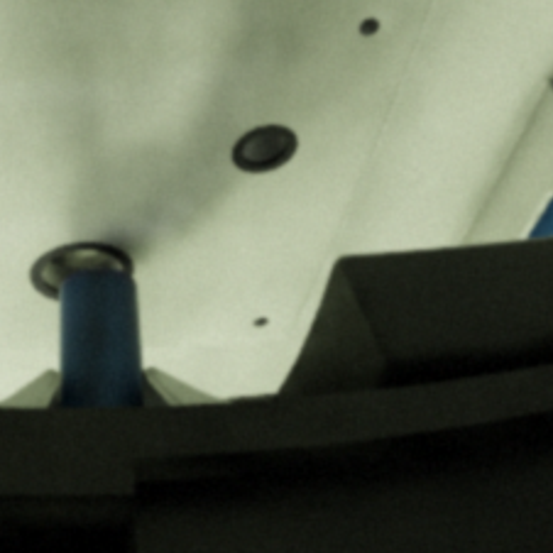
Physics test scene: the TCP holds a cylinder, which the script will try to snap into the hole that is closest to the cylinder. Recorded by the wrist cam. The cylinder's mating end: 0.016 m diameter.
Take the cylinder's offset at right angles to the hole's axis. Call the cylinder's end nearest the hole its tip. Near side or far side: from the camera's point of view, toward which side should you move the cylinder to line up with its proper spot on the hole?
Far side
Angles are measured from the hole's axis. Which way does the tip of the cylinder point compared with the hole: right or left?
Right
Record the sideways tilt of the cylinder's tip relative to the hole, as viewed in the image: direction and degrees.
Right, 4°
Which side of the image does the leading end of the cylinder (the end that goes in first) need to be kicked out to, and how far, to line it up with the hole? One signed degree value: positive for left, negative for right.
4°
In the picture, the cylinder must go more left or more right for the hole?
More left
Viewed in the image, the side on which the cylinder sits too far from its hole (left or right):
Right
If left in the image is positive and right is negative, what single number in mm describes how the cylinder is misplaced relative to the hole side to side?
-3.1 mm
